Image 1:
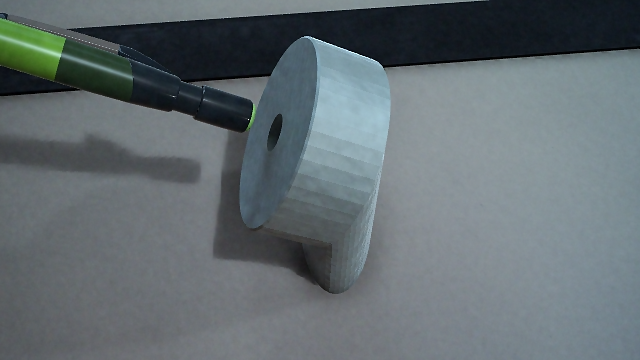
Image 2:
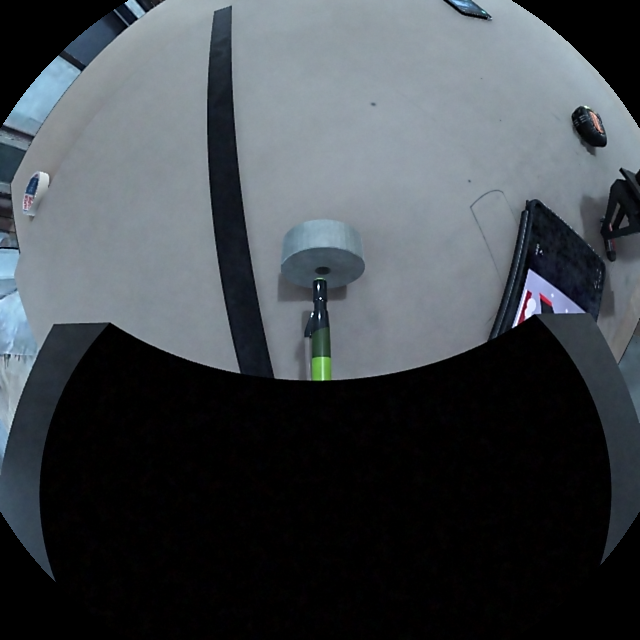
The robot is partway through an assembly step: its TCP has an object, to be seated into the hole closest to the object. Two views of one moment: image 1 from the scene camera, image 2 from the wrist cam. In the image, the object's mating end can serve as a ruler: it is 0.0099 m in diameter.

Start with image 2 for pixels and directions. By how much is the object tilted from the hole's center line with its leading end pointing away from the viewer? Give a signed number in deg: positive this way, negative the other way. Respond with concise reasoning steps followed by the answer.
If it were straight, the object would be seen about 62° from end-on
It's seen about 62° from end-on
Its rear end leans 62 - 62 = 0°
Final answer: 0
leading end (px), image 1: [252, 118]
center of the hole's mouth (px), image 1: [274, 132]
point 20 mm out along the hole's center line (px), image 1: [206, 112]
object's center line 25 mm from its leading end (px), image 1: [165, 92]
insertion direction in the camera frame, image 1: [0.90, 0.25, 0.36]
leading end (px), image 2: [319, 279]
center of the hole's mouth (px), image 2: [323, 270]
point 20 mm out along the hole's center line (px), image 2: [323, 298]
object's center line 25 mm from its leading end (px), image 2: [320, 315]
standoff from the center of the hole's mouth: 6.9 mm
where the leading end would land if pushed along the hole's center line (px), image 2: [319, 270]
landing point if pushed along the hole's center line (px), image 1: [275, 125]
